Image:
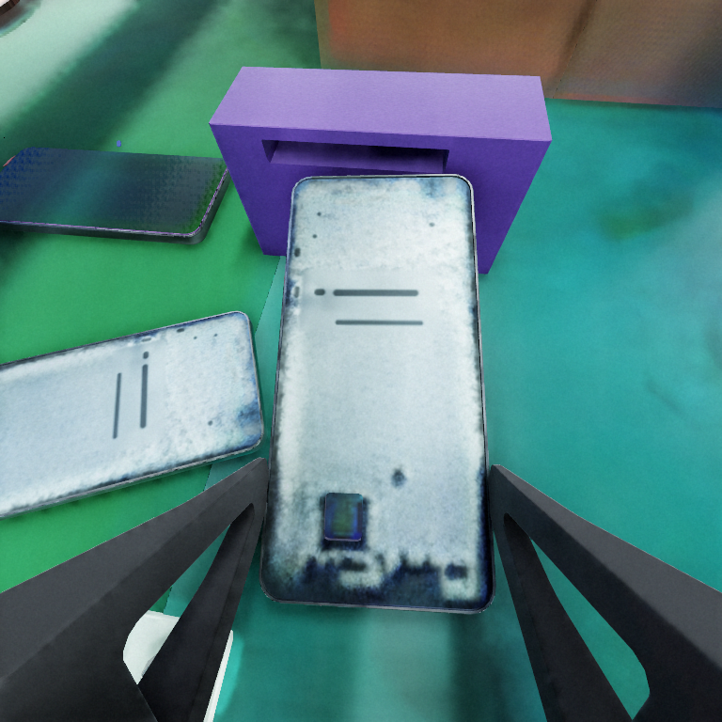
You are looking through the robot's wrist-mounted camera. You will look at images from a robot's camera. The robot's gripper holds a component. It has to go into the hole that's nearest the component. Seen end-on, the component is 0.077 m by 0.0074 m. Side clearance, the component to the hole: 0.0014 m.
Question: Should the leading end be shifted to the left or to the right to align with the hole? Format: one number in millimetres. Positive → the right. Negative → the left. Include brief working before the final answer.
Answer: Leading end at [381, 180], hole at [353, 156]
Gap along the axis ≈ 5.3 mm
Pushed straight in, it lands at [382, 173]
Its miss has a component of 31.9 px to the right
Scale that way ≈ 2.29 px/mm
Offset = 31.9 / 2.29 = 13.9 mm
Answer: -13.9
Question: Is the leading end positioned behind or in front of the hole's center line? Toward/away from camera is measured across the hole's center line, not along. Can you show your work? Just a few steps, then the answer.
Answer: Leading end at [381, 180], hole at [353, 156]
Gap along the axis ≈ 5.3 mm
Pushed straight in, it lands at [382, 173]
Its miss has a component of 8.3 px away from the viewer
Scale that way ≈ 2.22 px/mm
Offset = 8.3 / 2.22 = 3.7 mm
Answer: Behind
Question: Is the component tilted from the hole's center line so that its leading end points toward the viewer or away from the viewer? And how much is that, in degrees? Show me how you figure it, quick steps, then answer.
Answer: Leading end at [381, 180]
50 mm back along its center line: [379, 285]
If it were straight, that would be at [366, 268]
The difference has a component of 17.3 px away from the viewer
At about 1.72 px/mm, that's 17.3 / 1.72 = 10.1 mm
Its tail end leans asin(10.1 / 50) = 12° that way, so its leading end points toward the viewer
Answer: Toward, 12°
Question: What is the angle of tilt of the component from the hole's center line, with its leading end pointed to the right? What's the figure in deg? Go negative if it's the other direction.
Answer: -8
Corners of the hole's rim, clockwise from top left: [261, 139], [449, 149], [444, 173], [268, 162]
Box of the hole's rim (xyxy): [261, 139, 449, 173]
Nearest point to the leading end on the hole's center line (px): [351, 164]
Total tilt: 14°
